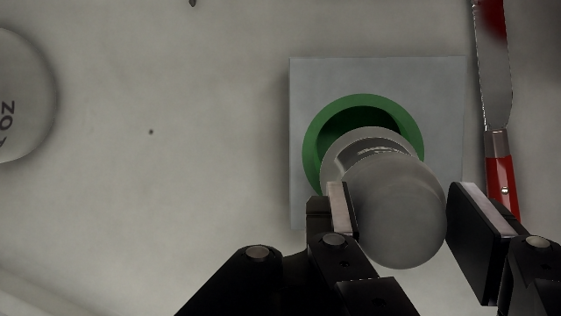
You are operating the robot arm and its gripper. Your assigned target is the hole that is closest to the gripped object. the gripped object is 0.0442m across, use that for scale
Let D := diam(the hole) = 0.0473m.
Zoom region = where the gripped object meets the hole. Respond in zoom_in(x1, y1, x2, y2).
zoom_in(280, 80, 470, 270)
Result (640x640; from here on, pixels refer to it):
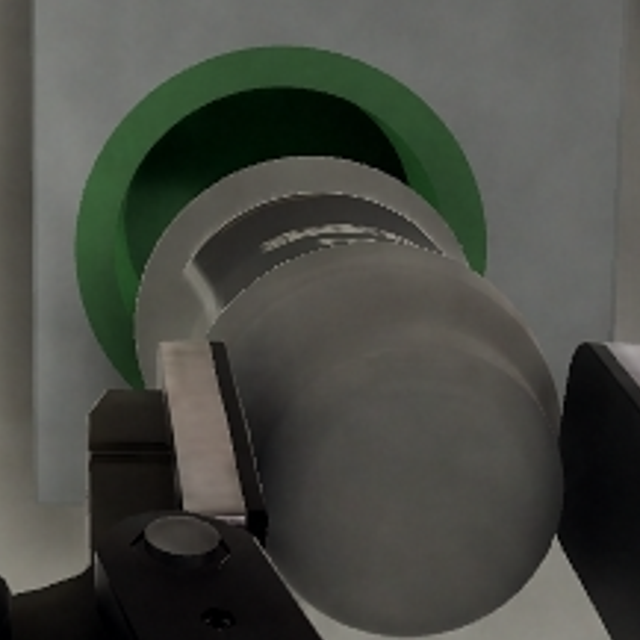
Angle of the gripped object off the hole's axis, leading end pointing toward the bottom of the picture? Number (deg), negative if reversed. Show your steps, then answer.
Leading end at (303, 322)
50 mm back along its center line: (374, 437)
If it were straight, that would be at (333, 408)
The difference has a component of 28.4 px toward the bottom of the picture
At about 9.54 px/mm, that's 28.4 / 9.54 = 3.0 mm
Its tail end leans asin(3.0 / 50) = 3° that way, so its leading end points toward the top of the picture
=> -3
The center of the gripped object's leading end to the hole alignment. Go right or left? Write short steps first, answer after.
Leading end at (303, 322), hole at (278, 250)
Gap along the axis ≈ 24.9 mm
Pushed straight in, it lands at (293, 292)
Its miss has a component of 15.8 px right
Scale that way ≈ 6.98 px/mm
Offset = 15.8 / 6.98 = 2.3 mm
=> Left
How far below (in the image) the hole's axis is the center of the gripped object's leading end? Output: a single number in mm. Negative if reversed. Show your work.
Leading end at (303, 322), hole at (278, 250)
Gap along the axis ≈ 24.9 mm
Pushed straight in, it lands at (293, 292)
Its miss has a component of 41.5 px toward the bottom of the picture
Scale that way ≈ 6.83 px/mm
Offset = 41.5 / 6.83 = 6.1 mm
=> 6.1
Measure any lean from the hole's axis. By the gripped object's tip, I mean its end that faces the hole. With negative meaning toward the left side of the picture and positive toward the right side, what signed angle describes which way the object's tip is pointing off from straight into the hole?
-5°
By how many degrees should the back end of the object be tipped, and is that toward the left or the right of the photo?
5°, toward the left.
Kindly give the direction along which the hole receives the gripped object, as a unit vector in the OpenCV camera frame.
[0.11, -0.14, 0.98]
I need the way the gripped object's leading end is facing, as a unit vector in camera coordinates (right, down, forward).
[0.03, -0.20, 0.98]
